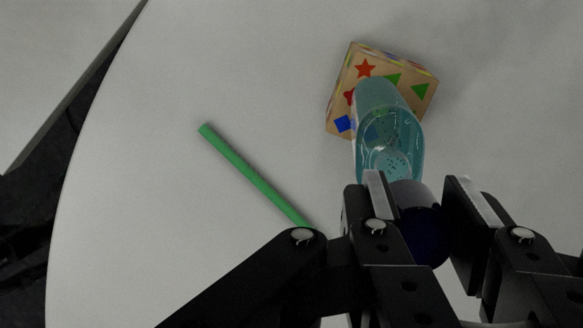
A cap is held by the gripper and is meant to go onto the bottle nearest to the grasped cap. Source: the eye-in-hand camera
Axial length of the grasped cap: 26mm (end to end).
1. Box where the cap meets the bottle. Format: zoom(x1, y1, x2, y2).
zoom(300, 100, 470, 270)
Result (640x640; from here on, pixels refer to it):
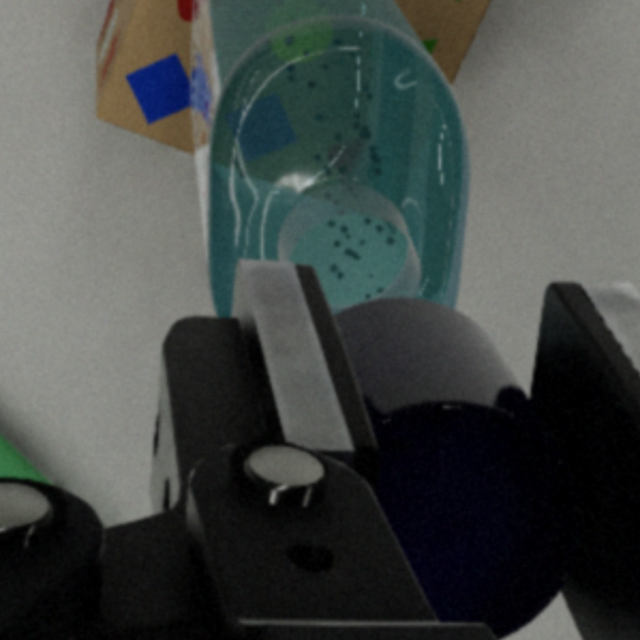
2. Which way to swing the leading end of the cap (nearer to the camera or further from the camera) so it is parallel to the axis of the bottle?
Nearer
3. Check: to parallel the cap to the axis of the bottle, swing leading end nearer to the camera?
Yes
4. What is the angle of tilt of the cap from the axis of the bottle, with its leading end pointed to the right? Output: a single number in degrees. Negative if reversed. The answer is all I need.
-1
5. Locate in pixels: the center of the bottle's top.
(346,246)
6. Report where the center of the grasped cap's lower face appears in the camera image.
(393,406)
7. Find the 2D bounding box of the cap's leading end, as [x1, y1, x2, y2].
[276, 296, 513, 512]
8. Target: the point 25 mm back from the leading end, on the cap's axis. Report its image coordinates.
(438,526)
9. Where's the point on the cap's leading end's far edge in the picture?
(424,508)
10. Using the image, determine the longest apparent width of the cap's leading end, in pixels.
239 px
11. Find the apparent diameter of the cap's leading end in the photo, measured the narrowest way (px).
215 px
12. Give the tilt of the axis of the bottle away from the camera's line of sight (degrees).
21°
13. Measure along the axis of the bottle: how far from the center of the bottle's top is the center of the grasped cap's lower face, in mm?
43.2 mm
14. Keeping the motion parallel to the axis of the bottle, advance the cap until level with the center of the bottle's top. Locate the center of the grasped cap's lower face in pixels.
(346,247)
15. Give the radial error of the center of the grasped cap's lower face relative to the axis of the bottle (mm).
0.1 mm
